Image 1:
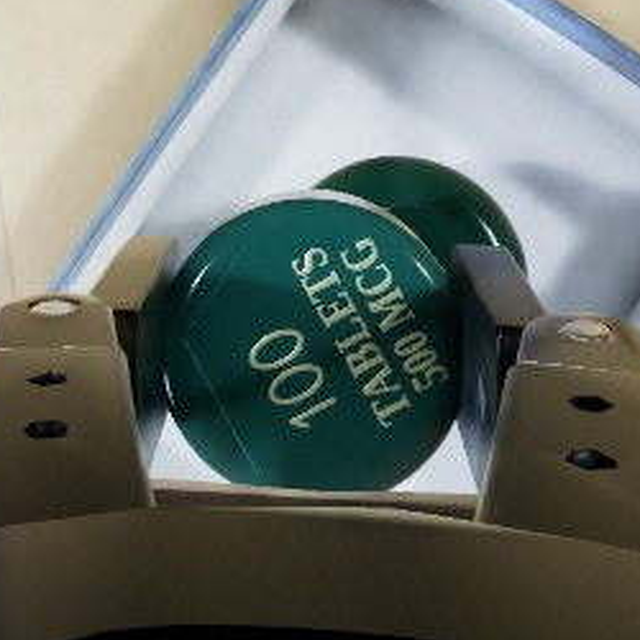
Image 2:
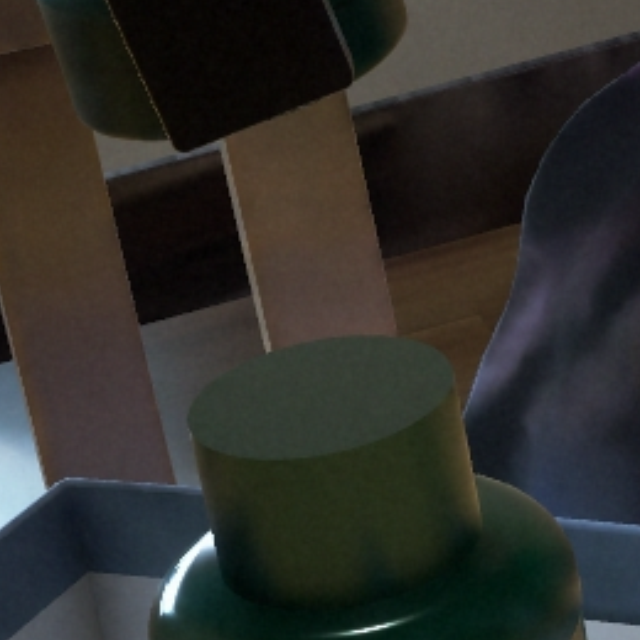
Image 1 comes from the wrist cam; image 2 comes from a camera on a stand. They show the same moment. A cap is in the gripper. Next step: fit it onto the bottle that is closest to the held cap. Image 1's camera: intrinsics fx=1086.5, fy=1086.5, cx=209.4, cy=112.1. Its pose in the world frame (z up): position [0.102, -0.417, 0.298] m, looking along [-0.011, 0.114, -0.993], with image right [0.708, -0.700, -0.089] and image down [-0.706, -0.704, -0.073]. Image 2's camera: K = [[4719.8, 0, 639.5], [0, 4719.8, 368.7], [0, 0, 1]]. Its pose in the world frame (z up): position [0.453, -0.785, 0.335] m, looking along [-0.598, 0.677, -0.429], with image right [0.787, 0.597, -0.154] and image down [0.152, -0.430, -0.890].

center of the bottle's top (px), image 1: (410, 296)
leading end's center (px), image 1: (312, 327)
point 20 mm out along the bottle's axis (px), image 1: (422, 308)
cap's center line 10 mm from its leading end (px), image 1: (311, 343)
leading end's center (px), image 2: (243, 67)
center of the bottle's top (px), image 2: (320, 395)
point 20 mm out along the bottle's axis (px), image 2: (288, 238)
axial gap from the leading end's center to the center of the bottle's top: 34.7 mm
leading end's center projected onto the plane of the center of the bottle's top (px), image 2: (299, 337)
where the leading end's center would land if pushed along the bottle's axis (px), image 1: (311, 302)
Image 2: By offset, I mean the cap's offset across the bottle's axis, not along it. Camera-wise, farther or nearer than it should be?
Farther
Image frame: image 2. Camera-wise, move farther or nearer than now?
Nearer
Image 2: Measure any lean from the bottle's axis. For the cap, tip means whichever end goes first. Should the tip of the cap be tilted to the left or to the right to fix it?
The tip should be tilted to the left.
